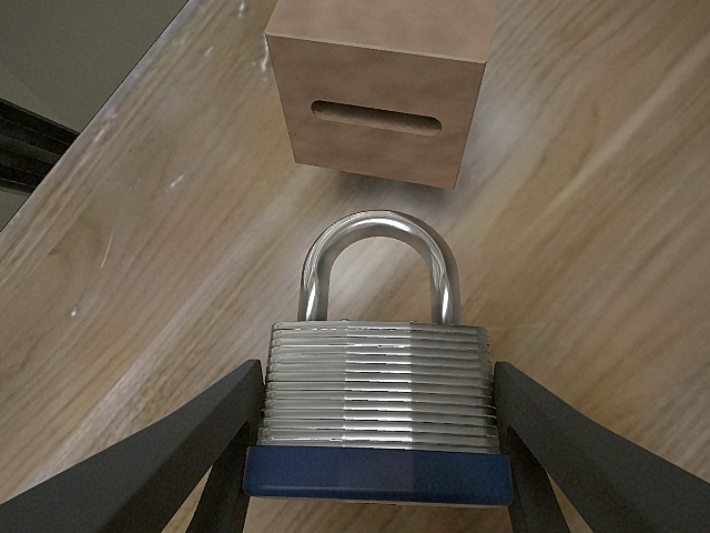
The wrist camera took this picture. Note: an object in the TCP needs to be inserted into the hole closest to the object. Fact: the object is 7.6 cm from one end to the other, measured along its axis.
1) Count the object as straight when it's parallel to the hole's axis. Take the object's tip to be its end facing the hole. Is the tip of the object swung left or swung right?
It's swung left.
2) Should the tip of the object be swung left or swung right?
It should be swung right.
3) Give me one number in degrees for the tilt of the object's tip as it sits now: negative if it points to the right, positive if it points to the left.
+11°
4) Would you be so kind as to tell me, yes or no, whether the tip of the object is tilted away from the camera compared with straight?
Yes
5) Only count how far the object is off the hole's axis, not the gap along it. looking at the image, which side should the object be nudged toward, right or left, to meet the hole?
left
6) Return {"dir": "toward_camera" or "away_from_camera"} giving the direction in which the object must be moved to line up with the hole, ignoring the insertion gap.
{"dir": "away_from_camera"}
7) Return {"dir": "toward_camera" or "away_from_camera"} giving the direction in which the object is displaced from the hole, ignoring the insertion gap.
{"dir": "toward_camera"}
